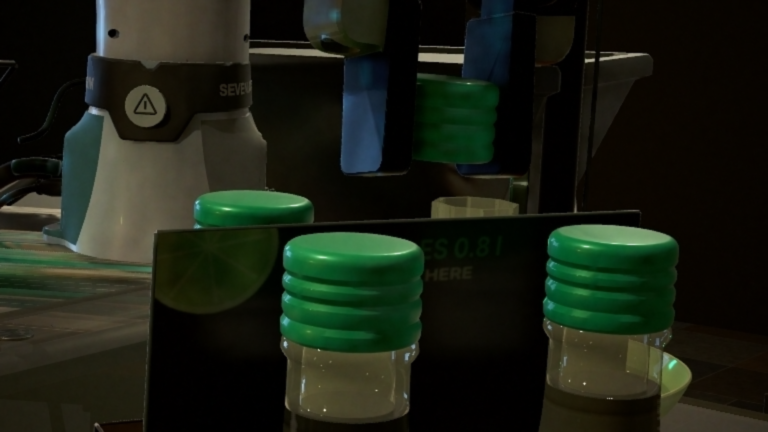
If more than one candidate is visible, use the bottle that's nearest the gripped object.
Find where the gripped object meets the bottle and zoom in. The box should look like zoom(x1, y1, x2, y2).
zoom(290, 20, 560, 290)
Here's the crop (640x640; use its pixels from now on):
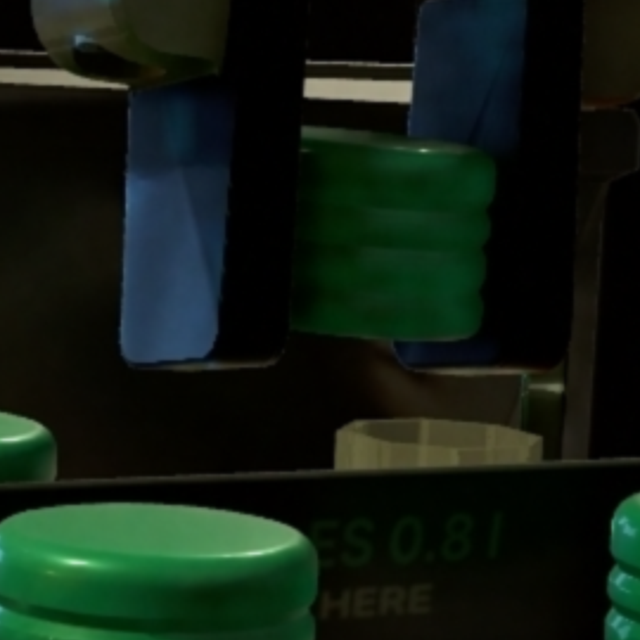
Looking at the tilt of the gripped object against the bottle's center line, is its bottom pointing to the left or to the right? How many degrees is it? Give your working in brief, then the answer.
Bottom at [344, 322]
10 mm back along its center line: [355, 217]
If it were straight, that would be at [350, 217]
The difference has a component of 5.0 px to the right
At about 10.6 px/mm, that's 5.0 / 10.6 = 0.5 mm
Its top leans asin(0.5 / 10) = 3° that way, so its bottom points to the left
Answer: left, 3 degrees
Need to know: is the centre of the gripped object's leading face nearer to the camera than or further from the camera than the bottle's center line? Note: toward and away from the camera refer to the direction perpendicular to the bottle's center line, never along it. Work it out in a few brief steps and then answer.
Bottom at [344, 322], bottle at [440, 433]
Gap along the axis ≈ 11.4 mm
Pushed straight on, it lands at [338, 441]
Its miss has a component of 13.5 px nearer to the camera
Scale that way ≈ 1.52 px/mm
Offset = 13.5 / 1.52 = 8.9 mm
Answer: nearer
